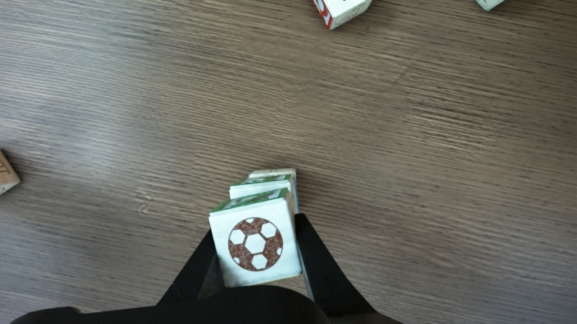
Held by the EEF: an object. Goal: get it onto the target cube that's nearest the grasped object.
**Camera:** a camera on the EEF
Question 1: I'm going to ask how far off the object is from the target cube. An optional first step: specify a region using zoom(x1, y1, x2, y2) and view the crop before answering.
zoom(160, 164, 320, 324)
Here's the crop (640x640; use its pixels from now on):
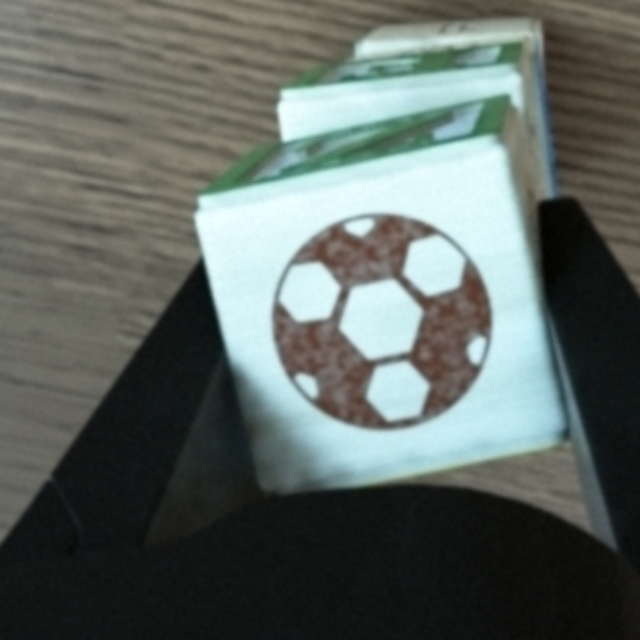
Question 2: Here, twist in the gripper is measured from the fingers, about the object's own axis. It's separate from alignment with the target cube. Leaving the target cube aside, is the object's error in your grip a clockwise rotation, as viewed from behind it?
No
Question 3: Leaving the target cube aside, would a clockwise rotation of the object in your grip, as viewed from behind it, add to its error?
No
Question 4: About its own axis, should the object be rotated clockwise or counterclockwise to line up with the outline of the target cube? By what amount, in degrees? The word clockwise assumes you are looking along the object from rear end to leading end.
6° clockwise
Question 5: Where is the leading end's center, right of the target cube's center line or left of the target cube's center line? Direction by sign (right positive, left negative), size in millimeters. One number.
1
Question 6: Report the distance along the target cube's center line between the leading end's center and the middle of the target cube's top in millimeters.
Unclear from nearly end-on: roughly 0 to 18 mm. A look from the side would help.
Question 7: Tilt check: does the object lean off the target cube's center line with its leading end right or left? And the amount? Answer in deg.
1° right
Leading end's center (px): [413, 248]
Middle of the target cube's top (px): [413, 199]
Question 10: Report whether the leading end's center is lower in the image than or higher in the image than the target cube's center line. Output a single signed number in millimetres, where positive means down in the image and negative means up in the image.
3
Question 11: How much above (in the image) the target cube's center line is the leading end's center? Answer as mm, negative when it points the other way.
-3
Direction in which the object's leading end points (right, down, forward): [0.04, -0.06, 1.00]
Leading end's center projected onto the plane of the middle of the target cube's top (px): [422, 222]
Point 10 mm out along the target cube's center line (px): [406, 216]
